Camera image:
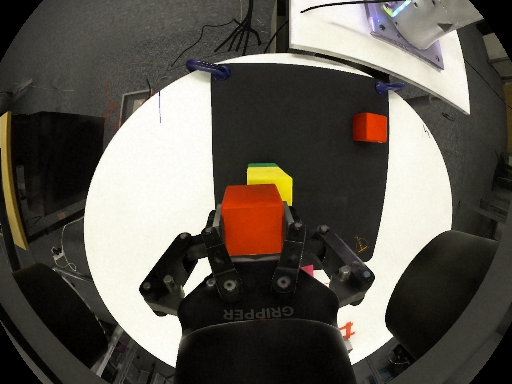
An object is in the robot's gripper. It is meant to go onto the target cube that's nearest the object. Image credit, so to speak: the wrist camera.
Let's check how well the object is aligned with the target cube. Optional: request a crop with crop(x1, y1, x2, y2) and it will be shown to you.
crop(170, 140, 330, 300)
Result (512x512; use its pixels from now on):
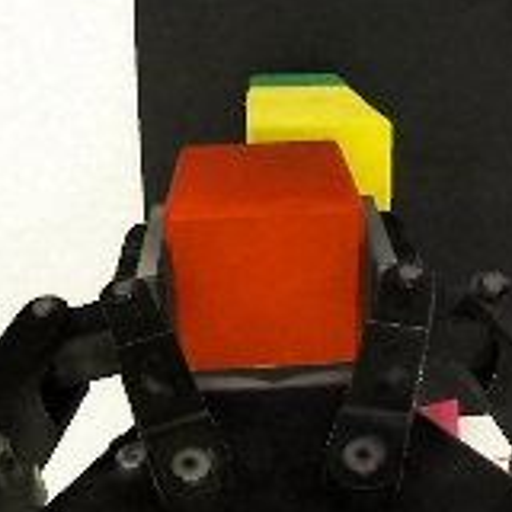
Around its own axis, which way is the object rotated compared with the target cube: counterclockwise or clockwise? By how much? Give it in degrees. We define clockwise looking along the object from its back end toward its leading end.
1° counterclockwise
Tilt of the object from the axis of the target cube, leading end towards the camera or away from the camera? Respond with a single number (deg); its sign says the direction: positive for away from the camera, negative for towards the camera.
-8
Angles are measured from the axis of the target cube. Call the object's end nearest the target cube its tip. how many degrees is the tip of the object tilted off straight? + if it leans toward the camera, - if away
+8°
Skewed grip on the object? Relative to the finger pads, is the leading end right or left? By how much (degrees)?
0°
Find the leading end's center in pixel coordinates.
(262, 212)
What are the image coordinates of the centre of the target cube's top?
(321, 192)
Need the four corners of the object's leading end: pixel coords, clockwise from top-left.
(181, 145), (337, 138), (336, 272), (194, 279)
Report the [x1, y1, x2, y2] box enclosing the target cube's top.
[248, 121, 391, 260]
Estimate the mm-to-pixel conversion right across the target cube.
2.9
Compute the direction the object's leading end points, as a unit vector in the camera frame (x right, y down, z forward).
[-0.04, -0.36, 0.93]
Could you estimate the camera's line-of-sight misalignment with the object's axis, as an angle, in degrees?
26
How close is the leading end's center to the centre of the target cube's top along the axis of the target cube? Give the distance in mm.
Can't tell exactly from this far: probably 3 to 26 mm. A closer look would settle it.
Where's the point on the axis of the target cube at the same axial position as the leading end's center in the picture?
(325, 202)
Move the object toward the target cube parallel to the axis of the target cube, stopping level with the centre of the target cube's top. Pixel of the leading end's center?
(262, 202)
